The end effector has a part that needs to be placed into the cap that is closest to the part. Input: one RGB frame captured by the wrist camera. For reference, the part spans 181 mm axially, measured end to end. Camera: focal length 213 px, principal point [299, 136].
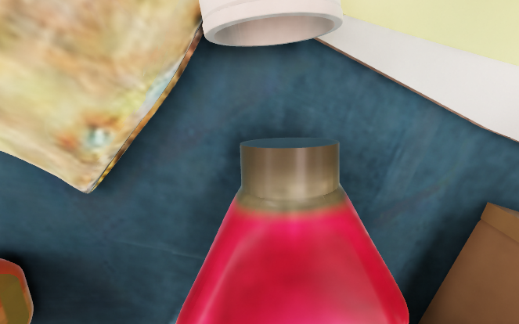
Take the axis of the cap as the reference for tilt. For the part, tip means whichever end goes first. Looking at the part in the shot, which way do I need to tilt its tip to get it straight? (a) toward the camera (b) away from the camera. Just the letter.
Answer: a
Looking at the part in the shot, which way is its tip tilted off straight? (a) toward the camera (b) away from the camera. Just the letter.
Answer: b
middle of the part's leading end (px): [290, 141]
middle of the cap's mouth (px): [275, 34]
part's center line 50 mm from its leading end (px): [292, 272]
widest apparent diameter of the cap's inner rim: 122 px
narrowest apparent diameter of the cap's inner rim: 27 px
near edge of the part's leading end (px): [292, 148]
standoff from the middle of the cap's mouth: 35.9 mm
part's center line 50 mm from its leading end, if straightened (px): [305, 254]
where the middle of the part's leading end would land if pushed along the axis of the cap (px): [275, 34]
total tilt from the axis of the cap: 12°
